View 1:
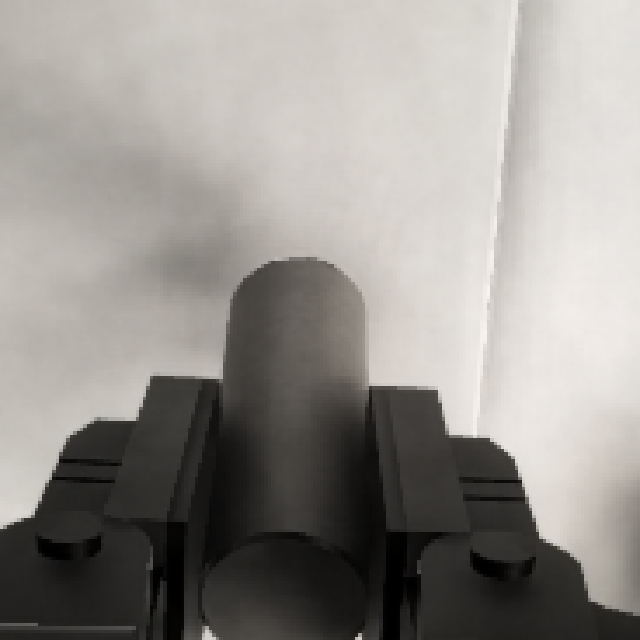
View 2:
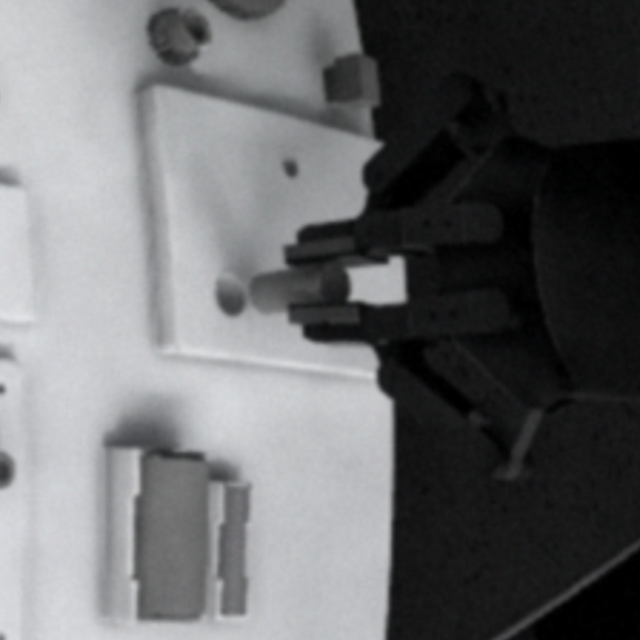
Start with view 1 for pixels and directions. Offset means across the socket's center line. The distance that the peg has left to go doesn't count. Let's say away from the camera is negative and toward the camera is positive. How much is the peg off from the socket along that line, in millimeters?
+6.1 mm

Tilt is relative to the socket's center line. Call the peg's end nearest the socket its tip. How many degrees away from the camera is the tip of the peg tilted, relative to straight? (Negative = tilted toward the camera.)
-11°

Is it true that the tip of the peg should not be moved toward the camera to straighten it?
Yes

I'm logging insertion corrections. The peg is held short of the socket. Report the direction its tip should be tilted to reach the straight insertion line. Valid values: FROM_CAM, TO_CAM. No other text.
FROM_CAM
